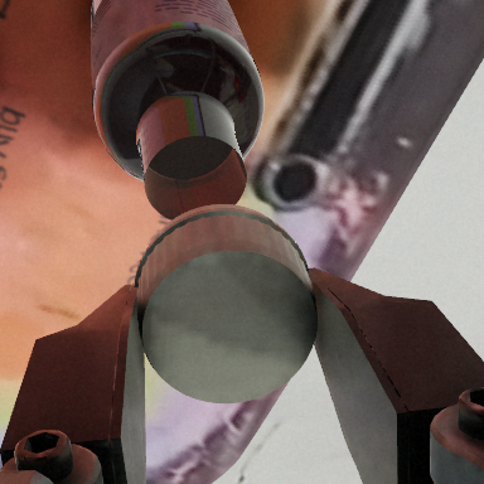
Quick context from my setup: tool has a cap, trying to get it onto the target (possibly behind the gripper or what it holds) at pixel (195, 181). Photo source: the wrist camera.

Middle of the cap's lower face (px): [219, 278]

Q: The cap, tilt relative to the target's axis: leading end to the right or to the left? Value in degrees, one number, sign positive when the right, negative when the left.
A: +0.8
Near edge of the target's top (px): [185, 136]
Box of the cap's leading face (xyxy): [139, 202, 299, 347]

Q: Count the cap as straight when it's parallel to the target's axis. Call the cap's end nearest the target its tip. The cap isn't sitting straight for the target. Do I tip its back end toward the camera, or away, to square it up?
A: Away

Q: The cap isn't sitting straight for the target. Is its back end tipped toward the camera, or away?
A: Toward
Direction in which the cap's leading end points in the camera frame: [-0.06, -0.40, 0.92]
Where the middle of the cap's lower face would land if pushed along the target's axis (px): [198, 183]
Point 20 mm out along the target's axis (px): [208, 237]

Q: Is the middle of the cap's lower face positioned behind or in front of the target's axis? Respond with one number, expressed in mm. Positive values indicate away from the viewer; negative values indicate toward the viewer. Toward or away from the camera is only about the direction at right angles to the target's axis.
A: +0.5

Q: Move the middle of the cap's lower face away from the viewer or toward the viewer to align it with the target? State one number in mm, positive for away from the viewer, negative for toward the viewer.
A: -0.5
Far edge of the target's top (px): [205, 222]
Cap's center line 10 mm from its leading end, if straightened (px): [228, 315]
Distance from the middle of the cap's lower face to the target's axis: 0.7 mm
